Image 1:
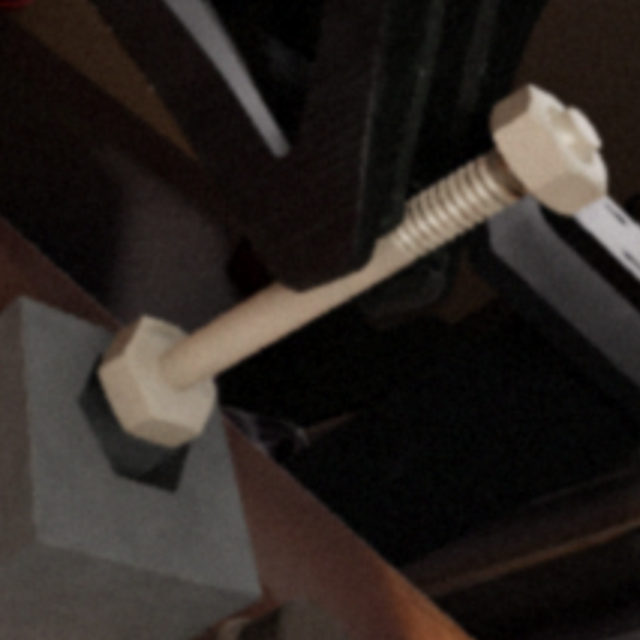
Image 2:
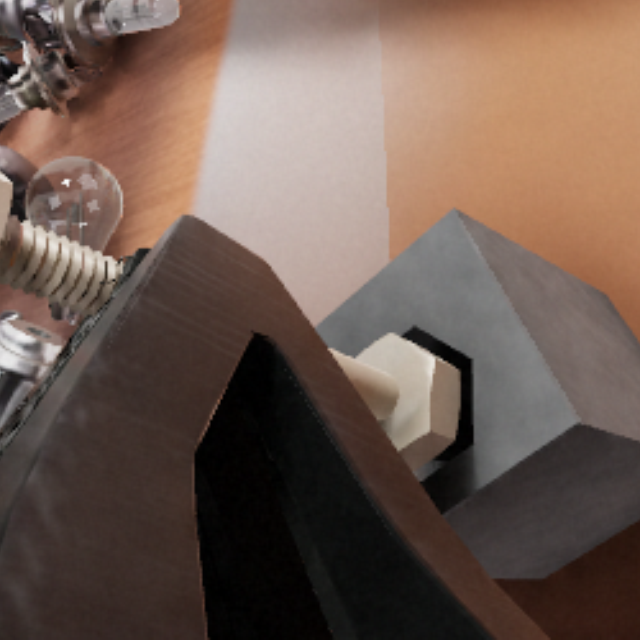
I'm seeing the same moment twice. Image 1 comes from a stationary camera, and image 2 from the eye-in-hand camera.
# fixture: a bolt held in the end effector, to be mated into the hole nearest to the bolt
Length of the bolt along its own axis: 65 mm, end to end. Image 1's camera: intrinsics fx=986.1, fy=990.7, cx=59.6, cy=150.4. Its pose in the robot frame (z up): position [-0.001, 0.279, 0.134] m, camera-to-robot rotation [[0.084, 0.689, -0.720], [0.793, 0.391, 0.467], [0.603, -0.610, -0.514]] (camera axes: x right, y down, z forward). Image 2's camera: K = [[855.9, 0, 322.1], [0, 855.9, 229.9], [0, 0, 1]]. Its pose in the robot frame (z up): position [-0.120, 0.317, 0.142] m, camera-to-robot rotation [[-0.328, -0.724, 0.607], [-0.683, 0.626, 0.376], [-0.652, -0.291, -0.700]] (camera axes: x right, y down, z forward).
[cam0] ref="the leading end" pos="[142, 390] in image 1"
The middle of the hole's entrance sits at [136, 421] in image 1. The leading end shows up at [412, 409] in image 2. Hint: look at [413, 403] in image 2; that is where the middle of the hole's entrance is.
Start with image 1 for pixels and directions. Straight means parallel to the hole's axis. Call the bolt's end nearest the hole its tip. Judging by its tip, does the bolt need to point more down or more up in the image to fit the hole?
down
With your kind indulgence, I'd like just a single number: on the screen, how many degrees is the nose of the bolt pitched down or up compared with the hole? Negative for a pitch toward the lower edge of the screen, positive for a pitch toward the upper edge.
+4.7°
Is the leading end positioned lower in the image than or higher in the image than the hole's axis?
higher
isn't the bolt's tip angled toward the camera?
no
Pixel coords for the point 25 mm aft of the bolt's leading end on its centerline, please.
[277, 310]
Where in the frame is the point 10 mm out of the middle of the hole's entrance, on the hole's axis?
[184, 386]
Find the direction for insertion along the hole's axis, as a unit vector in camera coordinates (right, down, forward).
[-0.60, 0.61, 0.51]
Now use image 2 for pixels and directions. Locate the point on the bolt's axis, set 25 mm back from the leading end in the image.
[270, 353]
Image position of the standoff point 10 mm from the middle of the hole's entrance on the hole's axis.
[366, 391]
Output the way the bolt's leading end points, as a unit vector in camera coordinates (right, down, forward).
[0.68, 0.37, 0.63]
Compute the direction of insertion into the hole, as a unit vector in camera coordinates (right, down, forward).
[0.65, 0.29, 0.70]
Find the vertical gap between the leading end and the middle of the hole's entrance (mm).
3.7
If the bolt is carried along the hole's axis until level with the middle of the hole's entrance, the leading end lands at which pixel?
[429, 413]
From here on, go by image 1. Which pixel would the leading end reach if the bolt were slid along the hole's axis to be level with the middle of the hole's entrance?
[125, 403]
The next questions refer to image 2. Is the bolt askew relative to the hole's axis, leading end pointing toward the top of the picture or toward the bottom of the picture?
down
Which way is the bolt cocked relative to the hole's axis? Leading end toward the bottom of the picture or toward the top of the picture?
down
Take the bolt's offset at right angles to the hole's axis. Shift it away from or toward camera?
Away
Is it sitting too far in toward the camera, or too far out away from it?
Too far in toward the camera
